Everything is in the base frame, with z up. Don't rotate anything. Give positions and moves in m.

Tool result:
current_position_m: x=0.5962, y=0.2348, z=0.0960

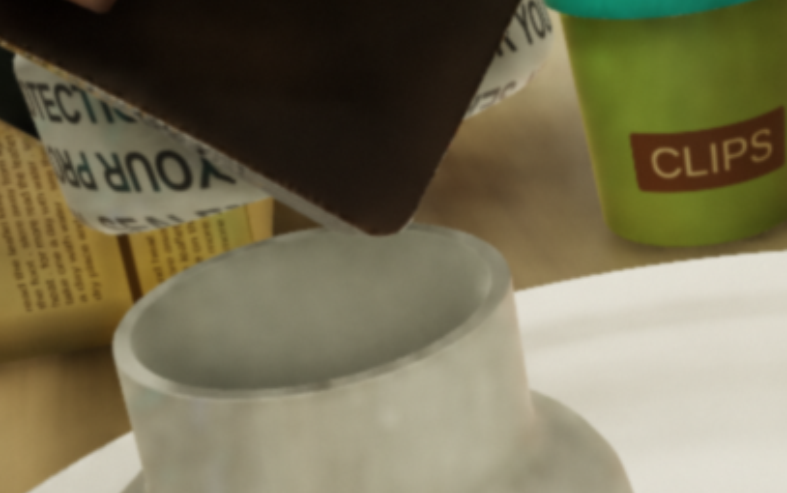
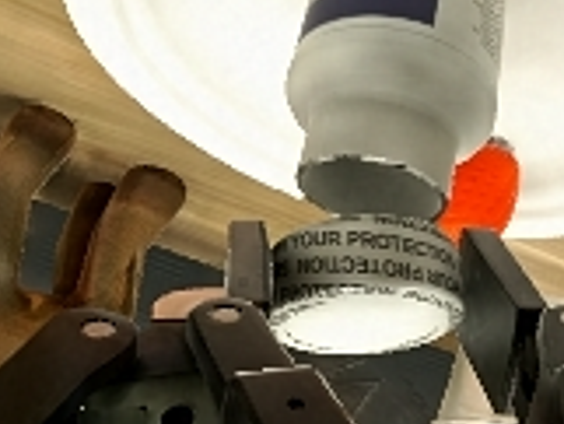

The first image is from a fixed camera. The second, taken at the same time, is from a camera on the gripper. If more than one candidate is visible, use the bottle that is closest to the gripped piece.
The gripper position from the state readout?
x=0.5962, y=0.2348, z=0.0960

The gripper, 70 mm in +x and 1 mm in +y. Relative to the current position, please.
x=0.0700, y=0.0010, z=0.0000
